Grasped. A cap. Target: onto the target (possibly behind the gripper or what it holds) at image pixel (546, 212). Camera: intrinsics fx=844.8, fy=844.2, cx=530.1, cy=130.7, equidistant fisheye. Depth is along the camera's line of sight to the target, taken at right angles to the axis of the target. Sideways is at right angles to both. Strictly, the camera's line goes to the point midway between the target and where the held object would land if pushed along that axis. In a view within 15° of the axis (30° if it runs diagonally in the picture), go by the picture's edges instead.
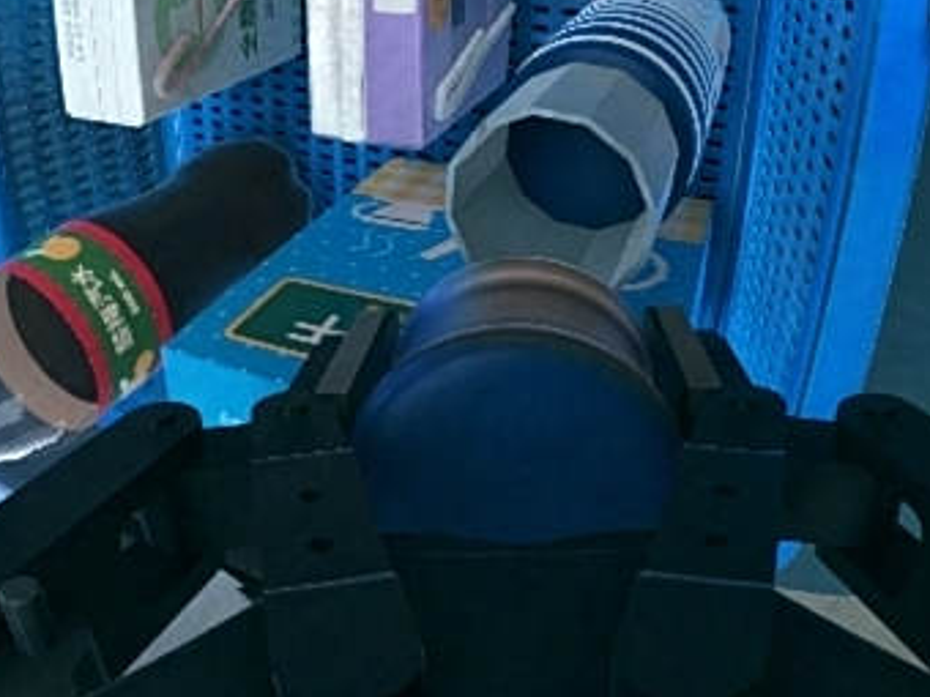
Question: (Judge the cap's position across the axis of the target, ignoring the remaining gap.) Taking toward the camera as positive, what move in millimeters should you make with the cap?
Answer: 24 mm

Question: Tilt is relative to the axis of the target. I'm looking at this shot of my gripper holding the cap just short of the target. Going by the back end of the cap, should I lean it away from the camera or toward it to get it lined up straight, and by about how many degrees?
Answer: Away from the camera, 14°

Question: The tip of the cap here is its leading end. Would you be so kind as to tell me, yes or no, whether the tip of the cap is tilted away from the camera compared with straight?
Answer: Yes

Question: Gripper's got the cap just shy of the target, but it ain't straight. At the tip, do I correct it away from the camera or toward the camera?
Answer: Toward

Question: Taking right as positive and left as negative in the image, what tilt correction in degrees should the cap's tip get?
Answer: 10°

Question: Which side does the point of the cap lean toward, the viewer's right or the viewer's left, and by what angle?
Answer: The viewer's left, 10°
